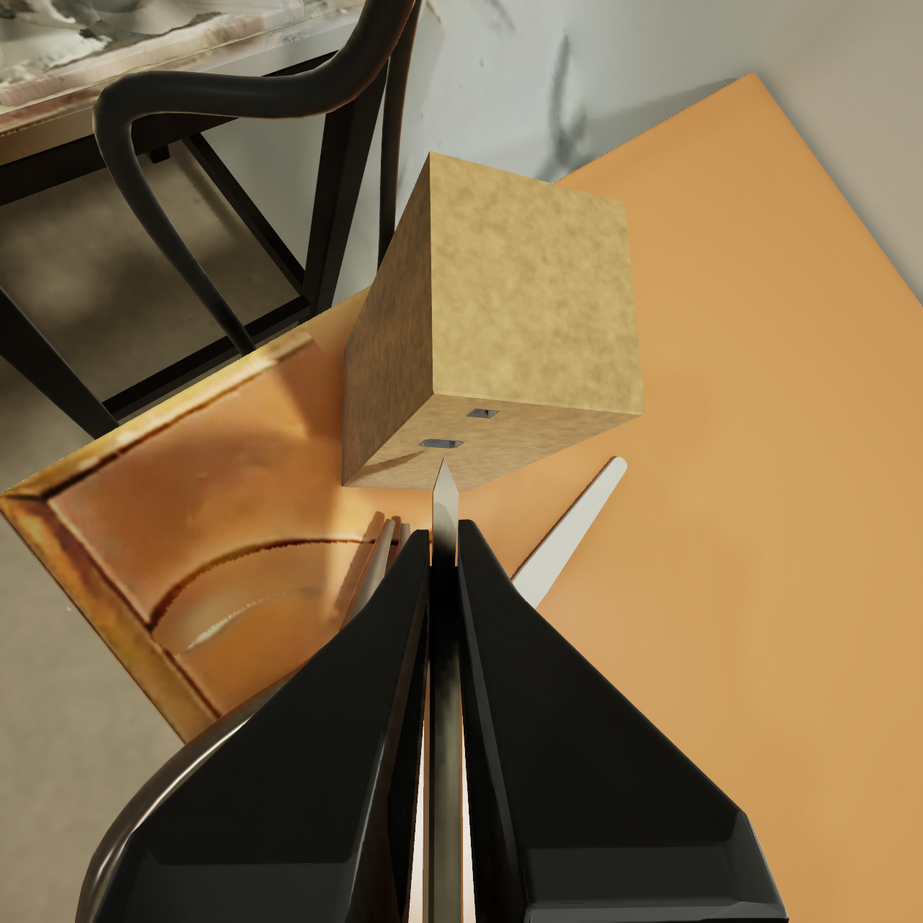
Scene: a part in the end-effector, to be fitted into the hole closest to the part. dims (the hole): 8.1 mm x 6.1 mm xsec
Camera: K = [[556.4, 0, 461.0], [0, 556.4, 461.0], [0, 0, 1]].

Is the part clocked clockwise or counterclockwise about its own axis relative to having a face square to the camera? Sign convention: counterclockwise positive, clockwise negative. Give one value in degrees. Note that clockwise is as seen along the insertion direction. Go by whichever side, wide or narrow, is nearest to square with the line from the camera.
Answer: -21
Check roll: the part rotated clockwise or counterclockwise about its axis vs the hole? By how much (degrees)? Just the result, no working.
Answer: Clockwise, 2°
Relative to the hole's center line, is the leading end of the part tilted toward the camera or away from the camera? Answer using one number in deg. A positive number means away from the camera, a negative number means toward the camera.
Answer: 0
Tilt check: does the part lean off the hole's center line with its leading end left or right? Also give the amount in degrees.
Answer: Right, 1°
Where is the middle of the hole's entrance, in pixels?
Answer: [441, 443]
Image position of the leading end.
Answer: [443, 457]
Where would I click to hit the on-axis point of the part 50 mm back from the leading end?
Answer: [443, 696]
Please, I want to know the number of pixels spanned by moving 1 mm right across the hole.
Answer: 4.4
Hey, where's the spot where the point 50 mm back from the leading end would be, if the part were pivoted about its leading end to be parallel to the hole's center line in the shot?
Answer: [448, 695]
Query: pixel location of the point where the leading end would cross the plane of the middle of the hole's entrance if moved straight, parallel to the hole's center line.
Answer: [443, 443]
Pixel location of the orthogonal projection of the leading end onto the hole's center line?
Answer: [441, 457]
